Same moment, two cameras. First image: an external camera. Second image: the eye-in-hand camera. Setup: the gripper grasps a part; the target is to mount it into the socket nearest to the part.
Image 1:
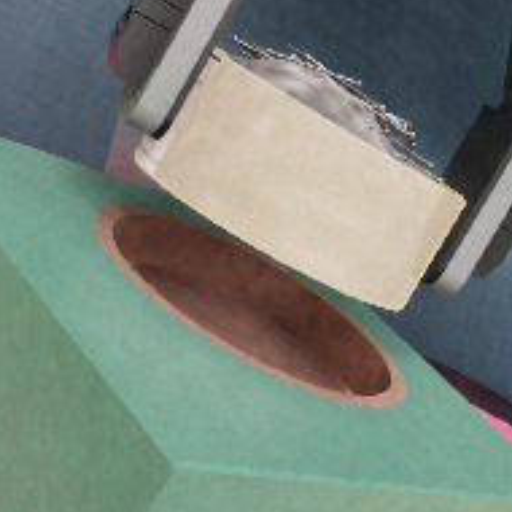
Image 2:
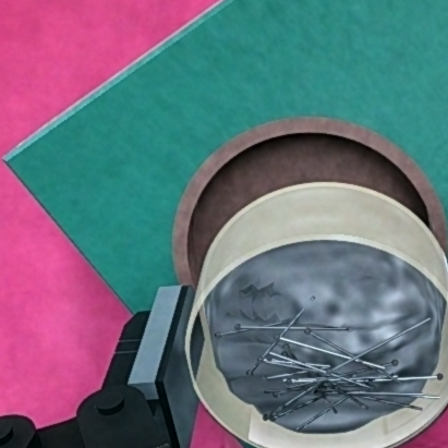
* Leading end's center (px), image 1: (271, 232)
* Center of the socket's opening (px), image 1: (257, 302)
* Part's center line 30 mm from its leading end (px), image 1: (350, 98)
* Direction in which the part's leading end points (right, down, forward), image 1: [-0.52, 0.85, 0.09]
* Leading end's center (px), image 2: (325, 297)
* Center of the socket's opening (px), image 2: (310, 255)
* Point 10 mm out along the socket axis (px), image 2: (310, 272)
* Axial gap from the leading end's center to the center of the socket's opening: 12.1 mm
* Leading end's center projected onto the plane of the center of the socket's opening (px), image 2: (325, 276)
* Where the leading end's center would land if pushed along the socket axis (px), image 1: (239, 284)
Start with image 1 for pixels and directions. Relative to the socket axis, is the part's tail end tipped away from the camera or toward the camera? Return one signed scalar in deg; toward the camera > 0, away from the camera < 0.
-6
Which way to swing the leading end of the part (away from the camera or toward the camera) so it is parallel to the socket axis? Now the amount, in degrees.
Away, 6°
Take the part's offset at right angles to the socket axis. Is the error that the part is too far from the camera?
Yes
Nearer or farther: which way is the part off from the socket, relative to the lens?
Farther
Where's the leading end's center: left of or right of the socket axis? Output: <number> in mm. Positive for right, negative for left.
-4.7
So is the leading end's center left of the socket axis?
Yes
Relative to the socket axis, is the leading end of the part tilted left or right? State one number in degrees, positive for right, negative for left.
1
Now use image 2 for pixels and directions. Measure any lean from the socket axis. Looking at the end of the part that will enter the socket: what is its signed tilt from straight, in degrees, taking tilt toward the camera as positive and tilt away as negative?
6°
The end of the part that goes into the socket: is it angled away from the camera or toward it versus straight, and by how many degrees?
Toward the camera, 6°
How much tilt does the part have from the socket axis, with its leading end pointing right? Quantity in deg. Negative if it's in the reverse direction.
0
